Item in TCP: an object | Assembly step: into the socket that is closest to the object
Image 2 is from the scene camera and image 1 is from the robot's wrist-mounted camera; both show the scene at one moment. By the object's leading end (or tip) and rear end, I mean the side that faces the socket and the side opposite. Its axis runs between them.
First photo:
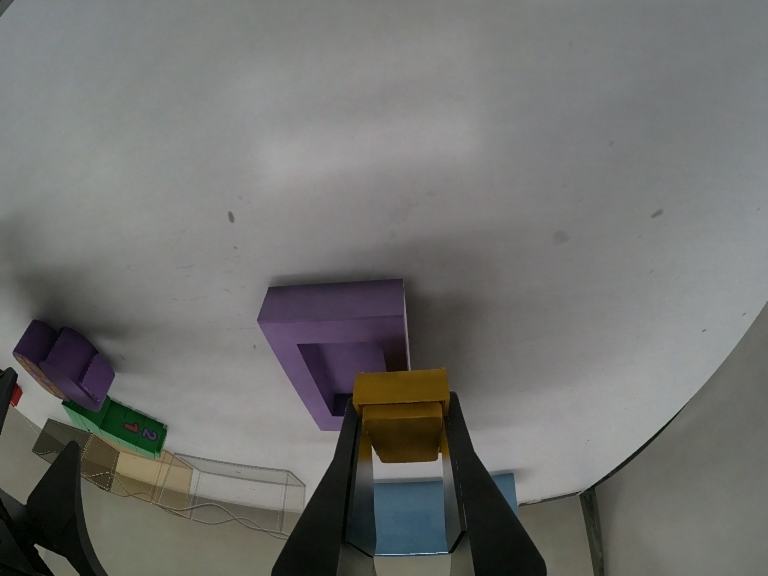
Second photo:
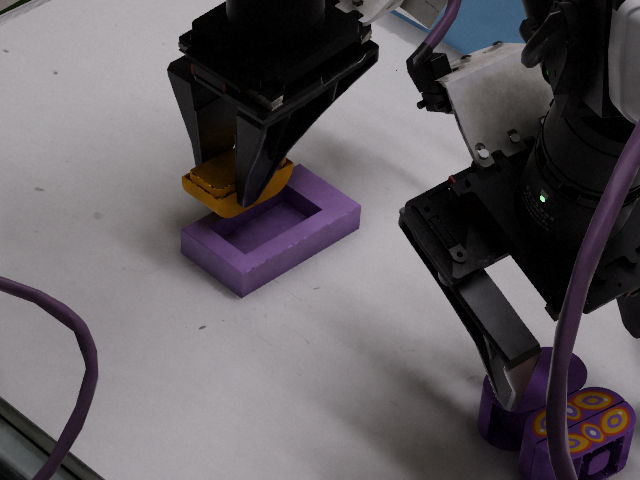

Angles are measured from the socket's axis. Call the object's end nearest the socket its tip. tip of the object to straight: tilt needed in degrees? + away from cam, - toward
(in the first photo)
+3°

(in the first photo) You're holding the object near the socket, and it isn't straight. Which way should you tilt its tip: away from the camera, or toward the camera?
away

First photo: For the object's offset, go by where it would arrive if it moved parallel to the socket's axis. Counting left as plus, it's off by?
-23 mm

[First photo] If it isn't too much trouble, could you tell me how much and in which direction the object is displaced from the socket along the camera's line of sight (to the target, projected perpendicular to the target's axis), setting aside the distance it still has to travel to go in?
6 mm toward the camera

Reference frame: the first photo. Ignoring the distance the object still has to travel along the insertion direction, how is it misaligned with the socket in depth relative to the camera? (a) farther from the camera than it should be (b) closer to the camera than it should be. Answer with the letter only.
b
